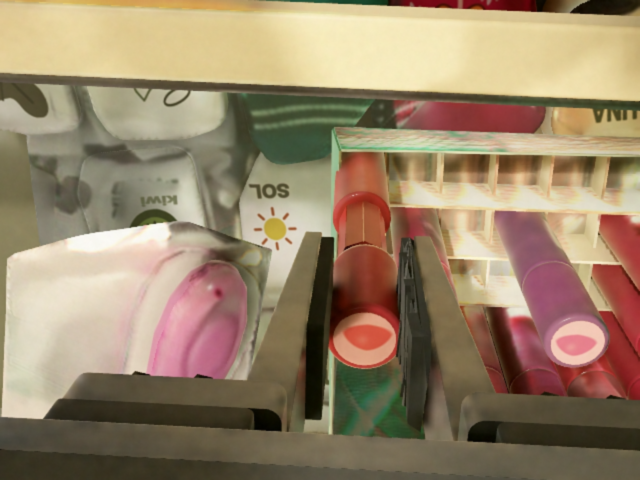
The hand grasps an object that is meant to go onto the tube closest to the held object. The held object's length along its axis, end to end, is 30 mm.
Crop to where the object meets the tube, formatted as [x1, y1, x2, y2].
[270, 190, 440, 360]
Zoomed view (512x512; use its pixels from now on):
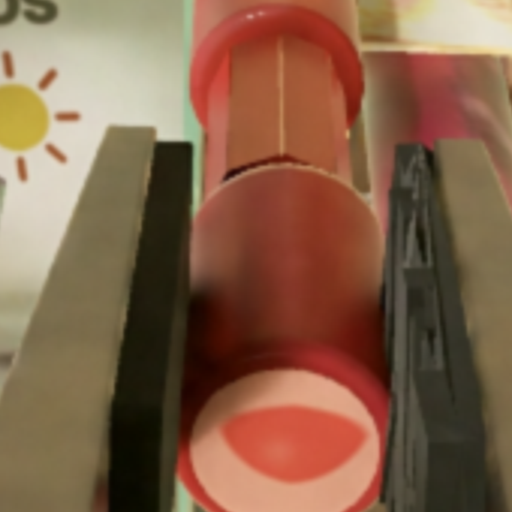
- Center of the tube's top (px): (279, 221)
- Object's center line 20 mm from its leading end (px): (285, 375)
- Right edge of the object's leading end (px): (385, 249)
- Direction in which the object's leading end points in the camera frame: [0.06, -0.44, 0.90]
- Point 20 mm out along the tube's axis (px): (281, 344)
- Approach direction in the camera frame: [0.04, -0.45, 0.89]
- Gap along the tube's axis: 1 mm
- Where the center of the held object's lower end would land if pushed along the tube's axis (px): (285, 243)
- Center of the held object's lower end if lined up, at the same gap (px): (279, 227)
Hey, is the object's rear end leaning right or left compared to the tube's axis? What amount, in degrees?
Left, 0.8 deg
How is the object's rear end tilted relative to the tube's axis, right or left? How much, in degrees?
Left, 0.8 deg
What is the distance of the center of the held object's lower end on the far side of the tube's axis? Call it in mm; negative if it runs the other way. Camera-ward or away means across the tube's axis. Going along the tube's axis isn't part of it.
2
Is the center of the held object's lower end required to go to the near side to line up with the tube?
Yes
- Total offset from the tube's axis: 2 mm
